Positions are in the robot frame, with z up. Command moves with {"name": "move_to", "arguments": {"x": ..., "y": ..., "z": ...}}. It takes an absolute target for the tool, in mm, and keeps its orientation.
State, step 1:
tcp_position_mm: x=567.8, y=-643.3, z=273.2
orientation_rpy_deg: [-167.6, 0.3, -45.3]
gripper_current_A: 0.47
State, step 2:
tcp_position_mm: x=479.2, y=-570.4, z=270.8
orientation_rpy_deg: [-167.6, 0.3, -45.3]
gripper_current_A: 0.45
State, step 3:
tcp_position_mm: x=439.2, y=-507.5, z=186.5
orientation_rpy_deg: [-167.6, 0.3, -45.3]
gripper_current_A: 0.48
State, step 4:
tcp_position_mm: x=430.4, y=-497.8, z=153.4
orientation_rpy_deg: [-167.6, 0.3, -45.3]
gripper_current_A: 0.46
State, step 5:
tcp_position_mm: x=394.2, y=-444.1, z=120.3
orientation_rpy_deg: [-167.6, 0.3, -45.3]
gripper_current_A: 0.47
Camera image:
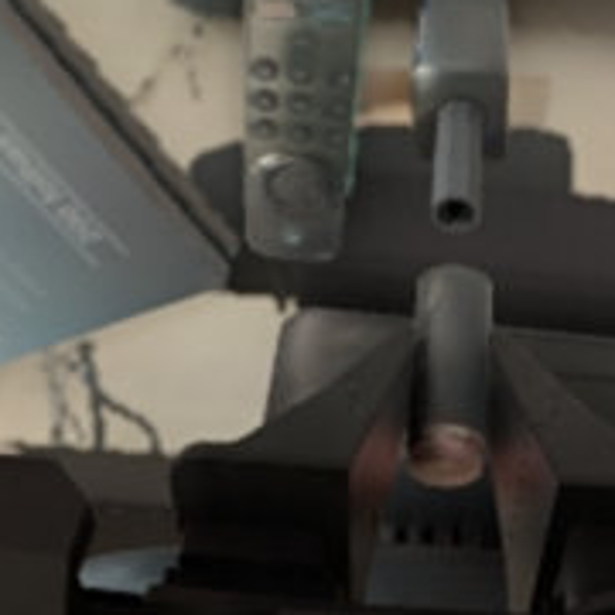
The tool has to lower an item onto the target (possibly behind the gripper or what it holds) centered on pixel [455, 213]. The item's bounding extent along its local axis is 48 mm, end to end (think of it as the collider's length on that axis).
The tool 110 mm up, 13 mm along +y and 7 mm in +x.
{"name": "move_to", "arguments": {"x": 401.2, "y": -431.1, "z": 230.3}}
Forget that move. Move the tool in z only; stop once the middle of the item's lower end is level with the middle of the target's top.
{"name": "move_to", "arguments": {"x": 394.2, "y": -444.1, "z": 97.2}}
